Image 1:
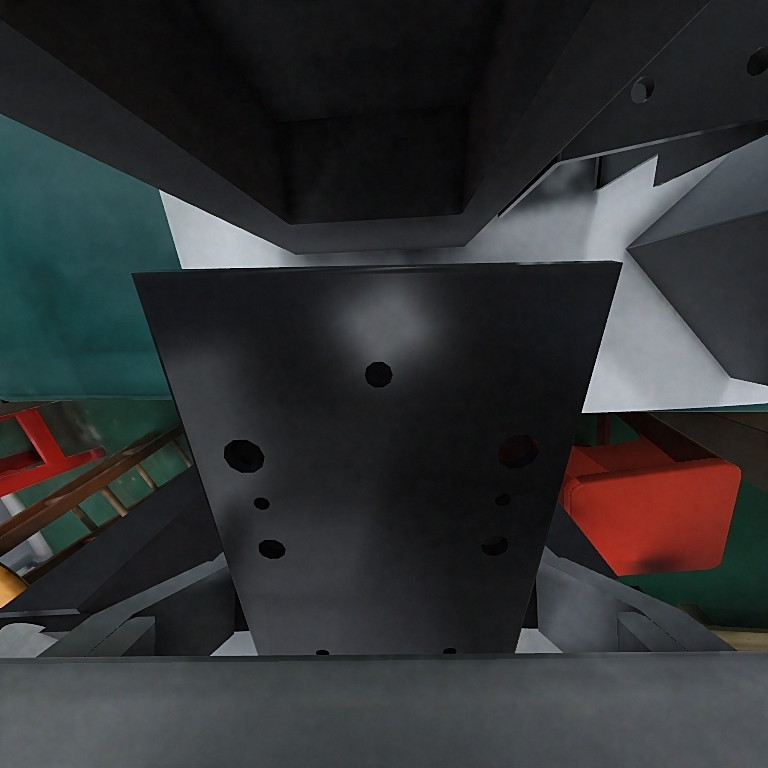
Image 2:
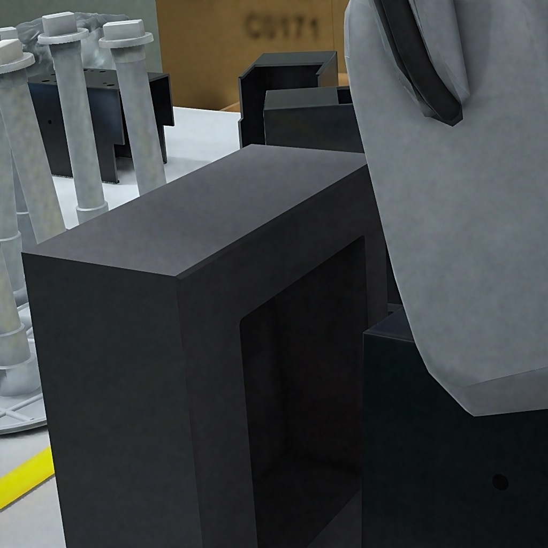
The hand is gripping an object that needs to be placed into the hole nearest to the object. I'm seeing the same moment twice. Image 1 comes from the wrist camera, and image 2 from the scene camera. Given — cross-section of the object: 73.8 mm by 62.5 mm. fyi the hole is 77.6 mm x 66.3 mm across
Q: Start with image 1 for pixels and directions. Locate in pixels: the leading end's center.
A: x=379, y=286
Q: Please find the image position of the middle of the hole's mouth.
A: x=350, y=159
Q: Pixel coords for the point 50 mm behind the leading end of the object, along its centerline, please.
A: x=383, y=445
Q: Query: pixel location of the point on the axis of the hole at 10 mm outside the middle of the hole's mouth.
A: x=353, y=211
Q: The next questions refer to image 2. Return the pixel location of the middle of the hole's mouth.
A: x=315, y=407
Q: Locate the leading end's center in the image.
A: x=413, y=427
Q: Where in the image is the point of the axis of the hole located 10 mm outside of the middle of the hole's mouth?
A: x=348, y=414
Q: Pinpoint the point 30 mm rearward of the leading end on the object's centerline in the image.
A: x=523, y=452
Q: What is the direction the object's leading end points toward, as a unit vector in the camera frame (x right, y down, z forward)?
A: [-0.86, -0.14, 0.50]
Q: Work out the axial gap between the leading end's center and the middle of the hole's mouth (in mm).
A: 26.4 mm
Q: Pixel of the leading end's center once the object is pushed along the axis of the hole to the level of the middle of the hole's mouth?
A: x=325, y=409
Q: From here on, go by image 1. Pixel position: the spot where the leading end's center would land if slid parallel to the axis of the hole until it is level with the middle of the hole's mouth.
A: x=376, y=165
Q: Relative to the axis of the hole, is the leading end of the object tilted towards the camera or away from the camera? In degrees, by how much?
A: 0°
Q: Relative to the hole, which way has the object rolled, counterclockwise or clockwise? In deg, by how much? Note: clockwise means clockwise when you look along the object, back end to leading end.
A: clockwise, 5°
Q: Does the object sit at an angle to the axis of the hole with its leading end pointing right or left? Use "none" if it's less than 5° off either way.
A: none
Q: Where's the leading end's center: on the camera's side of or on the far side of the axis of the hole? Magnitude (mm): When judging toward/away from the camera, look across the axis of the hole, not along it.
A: far side, 2.4 mm
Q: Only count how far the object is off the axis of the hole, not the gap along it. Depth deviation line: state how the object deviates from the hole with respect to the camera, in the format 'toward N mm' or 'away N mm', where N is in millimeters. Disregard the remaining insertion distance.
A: away 2.4 mm
